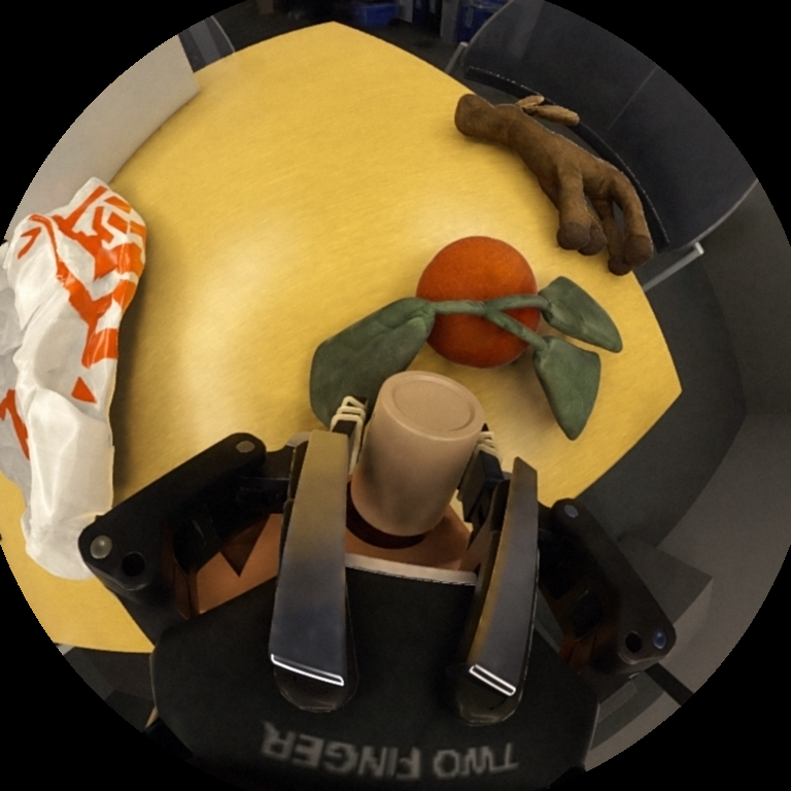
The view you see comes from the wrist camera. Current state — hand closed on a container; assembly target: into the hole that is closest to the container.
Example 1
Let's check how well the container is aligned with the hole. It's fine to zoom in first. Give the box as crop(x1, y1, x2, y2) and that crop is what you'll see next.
crop(260, 330, 530, 600)
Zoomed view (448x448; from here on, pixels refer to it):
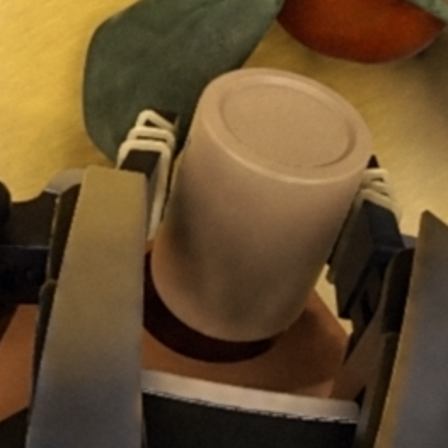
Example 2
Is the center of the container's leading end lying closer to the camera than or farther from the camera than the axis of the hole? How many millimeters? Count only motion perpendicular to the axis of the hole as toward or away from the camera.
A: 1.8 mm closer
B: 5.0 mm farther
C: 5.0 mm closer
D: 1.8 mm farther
B
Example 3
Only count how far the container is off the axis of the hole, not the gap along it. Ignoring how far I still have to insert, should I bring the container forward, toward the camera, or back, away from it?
I should bring it forward.
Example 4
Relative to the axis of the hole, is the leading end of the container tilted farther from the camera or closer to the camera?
farther
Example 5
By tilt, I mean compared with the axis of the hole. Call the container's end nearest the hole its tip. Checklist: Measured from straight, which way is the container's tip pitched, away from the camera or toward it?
The tip is pitched 9° away from the camera.
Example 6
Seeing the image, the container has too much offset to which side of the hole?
The right
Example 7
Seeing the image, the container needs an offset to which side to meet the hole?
The left
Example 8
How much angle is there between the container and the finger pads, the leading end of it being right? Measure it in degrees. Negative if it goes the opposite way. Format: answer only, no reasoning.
-2
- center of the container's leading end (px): x=233, y=268
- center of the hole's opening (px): x=211, y=294
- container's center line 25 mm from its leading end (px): x=255, y=210
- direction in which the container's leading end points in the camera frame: [-0.20, 0.79, 0.59]
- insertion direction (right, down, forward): [-0.22, 0.87, 0.45]
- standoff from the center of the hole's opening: 7.5 mm
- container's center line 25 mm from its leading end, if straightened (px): x=256, y=199
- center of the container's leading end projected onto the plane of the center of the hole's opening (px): x=226, y=285
